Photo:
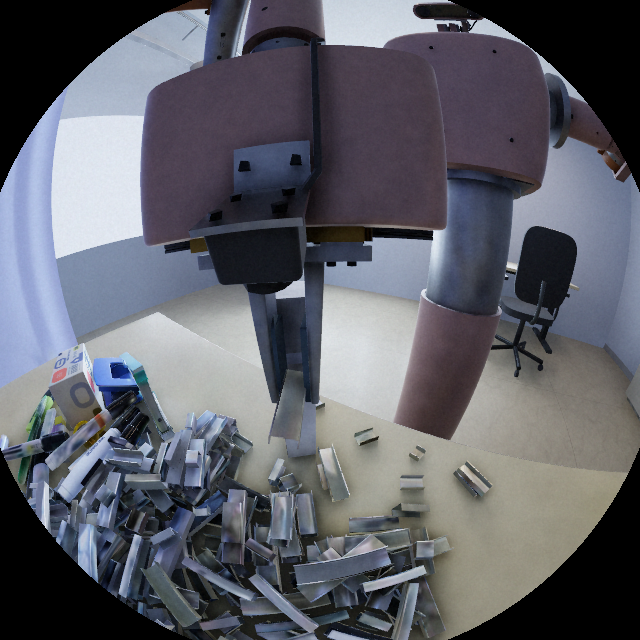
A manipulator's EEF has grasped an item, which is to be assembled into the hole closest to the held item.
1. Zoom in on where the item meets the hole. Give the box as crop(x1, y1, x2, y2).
crop(250, 330, 350, 430)
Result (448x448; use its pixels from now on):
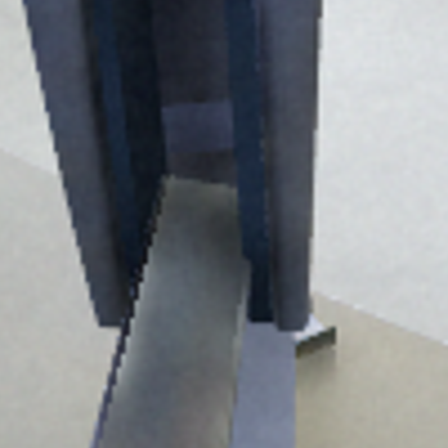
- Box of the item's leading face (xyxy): [157, 174, 261, 231]
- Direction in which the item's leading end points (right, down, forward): [0.03, -0.36, 0.93]
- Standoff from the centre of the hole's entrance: 16.5 mm
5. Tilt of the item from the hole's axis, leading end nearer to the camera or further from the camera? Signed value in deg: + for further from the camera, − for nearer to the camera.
+4
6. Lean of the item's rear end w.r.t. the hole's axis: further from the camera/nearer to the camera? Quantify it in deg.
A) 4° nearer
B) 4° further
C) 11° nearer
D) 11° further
A
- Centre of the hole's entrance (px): (211, 126)
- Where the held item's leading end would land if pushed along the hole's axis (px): (193, 133)
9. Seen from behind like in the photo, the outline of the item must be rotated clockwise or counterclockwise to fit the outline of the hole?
counterclockwise
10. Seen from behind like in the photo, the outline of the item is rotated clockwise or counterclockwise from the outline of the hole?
clockwise
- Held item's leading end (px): (208, 203)
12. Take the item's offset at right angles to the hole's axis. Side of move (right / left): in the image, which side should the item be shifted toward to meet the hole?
Right
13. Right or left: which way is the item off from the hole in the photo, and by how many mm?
Left, 2.7 mm
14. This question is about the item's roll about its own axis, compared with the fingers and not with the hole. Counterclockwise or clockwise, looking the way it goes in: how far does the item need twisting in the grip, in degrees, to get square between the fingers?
counterclockwise, 12 degrees
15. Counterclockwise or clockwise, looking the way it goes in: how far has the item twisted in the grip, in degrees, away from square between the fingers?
clockwise, 12 degrees
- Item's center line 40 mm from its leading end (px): (163, 435)
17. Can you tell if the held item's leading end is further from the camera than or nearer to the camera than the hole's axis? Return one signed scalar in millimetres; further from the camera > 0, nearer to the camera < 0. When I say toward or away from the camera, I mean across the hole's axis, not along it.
+0.4
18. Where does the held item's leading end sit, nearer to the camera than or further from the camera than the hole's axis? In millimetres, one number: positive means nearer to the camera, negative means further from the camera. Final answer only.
-0.4
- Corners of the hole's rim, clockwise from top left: (157, 107), (262, 96), (263, 145), (161, 155)
